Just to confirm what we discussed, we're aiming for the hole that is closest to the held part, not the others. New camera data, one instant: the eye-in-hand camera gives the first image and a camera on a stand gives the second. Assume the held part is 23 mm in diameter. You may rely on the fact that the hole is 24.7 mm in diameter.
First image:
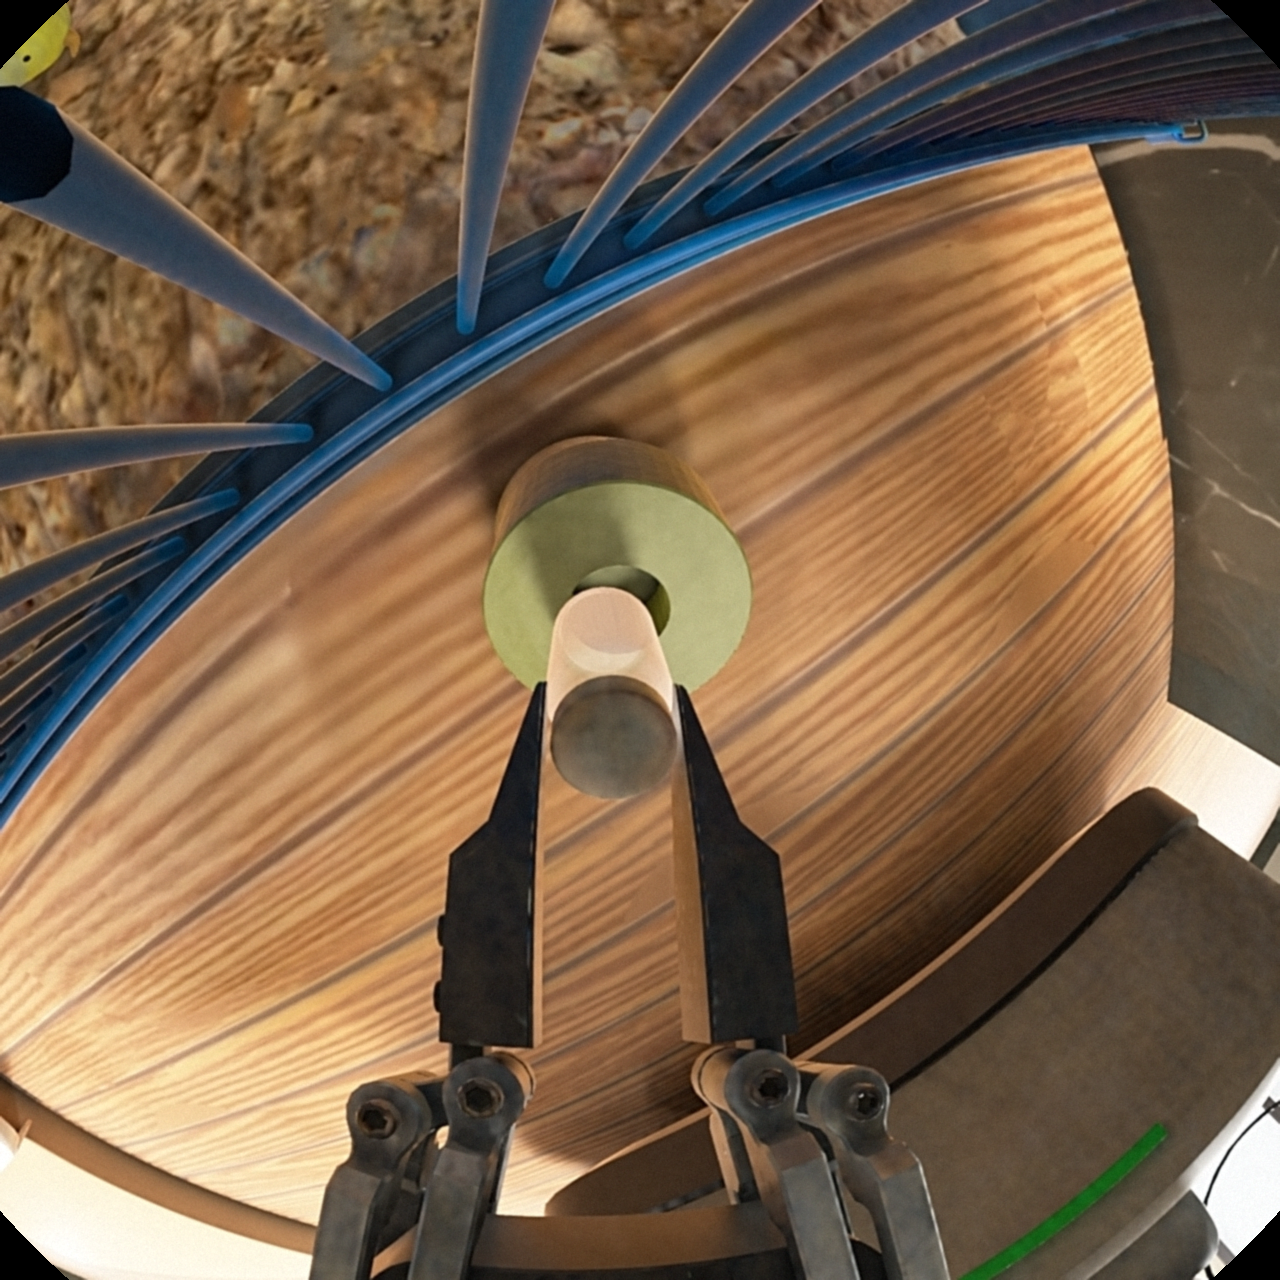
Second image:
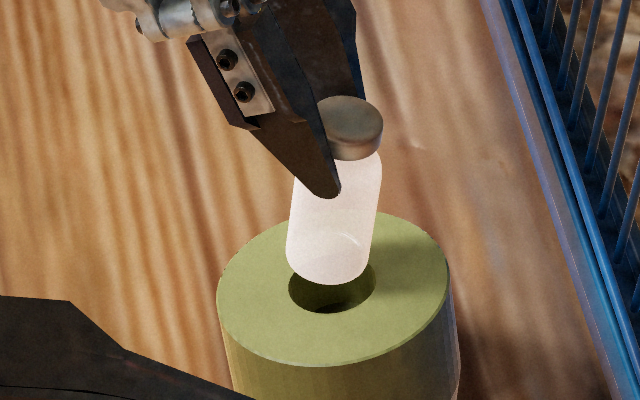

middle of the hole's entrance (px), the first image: (619, 611)
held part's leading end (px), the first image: (603, 633)
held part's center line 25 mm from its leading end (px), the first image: (607, 677)
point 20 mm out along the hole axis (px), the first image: (624, 661)
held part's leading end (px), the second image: (326, 258)
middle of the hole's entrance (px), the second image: (332, 283)
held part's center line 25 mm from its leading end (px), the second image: (336, 192)
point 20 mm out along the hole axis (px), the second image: (323, 228)
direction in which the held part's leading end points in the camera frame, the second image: [-0.10, 0.73, 0.68]
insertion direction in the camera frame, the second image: [0.13, 0.77, 0.63]
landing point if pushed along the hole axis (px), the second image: (328, 273)
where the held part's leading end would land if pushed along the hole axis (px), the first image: (602, 620)
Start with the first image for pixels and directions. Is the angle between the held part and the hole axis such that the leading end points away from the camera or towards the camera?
away
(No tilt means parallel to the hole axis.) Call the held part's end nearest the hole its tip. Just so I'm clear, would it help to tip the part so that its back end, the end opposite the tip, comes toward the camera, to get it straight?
No
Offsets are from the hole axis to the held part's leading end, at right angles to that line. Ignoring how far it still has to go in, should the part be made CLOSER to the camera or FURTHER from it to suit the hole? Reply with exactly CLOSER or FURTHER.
CLOSER
